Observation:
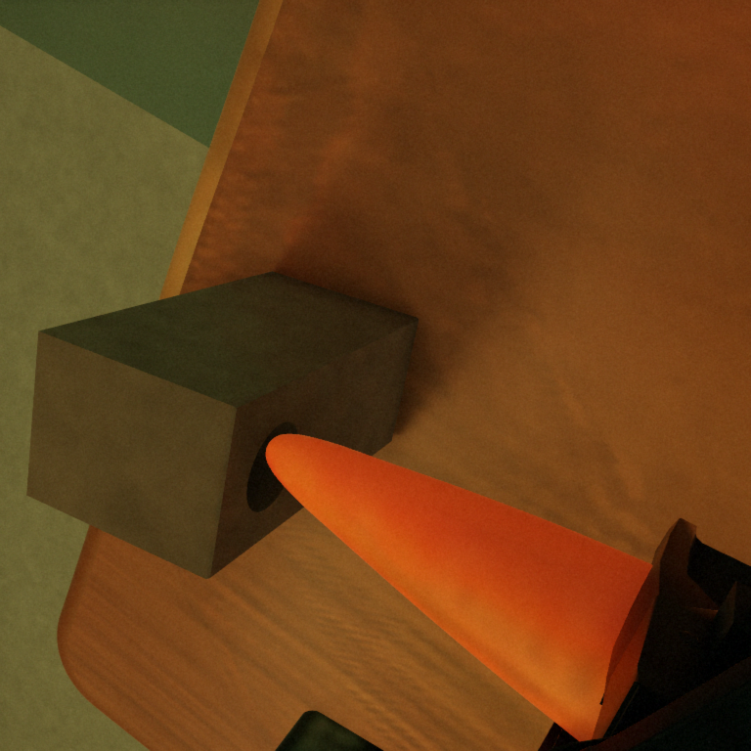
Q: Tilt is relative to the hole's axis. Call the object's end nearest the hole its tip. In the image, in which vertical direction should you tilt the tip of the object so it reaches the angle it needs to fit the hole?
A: Down

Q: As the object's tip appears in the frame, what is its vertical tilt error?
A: Tip tilted up

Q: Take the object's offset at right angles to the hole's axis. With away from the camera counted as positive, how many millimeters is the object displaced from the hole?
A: -21.6 mm

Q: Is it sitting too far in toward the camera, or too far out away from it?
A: Too far in toward the camera

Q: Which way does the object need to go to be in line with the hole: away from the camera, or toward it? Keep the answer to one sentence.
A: It needs to go away from the camera.

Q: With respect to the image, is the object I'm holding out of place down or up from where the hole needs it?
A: up
